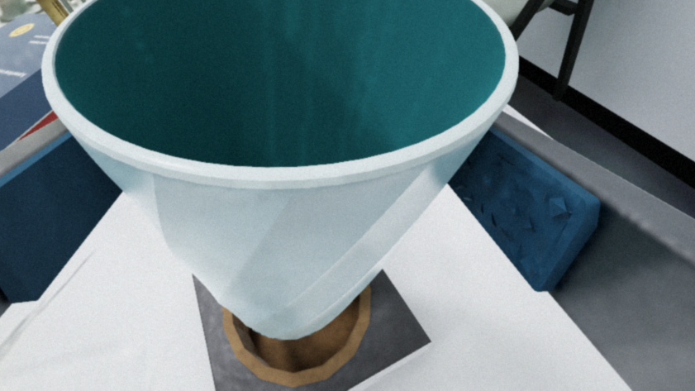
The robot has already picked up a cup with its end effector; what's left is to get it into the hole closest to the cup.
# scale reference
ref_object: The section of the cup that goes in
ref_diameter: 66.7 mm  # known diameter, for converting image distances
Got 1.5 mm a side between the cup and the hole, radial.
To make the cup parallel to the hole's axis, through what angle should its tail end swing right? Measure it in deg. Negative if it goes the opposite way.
-13
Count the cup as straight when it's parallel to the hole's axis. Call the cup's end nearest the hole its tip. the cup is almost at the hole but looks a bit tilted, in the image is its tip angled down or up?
its tip is angled down.
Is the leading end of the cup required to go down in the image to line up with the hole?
Yes
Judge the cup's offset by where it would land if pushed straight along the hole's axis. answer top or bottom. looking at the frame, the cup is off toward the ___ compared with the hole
top
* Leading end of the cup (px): (286, 272)
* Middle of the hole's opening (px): (293, 293)
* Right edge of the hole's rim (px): (359, 288)
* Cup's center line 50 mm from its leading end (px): (284, 218)
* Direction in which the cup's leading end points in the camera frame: [0.01, 0.68, 0.73]
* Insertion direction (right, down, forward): [0.23, 0.64, 0.73]
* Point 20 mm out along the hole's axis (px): (284, 280)
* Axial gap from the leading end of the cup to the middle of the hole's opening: 20.0 mm
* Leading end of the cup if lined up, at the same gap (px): (284, 280)
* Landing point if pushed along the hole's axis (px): (294, 286)
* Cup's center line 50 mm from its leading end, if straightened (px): (255, 223)
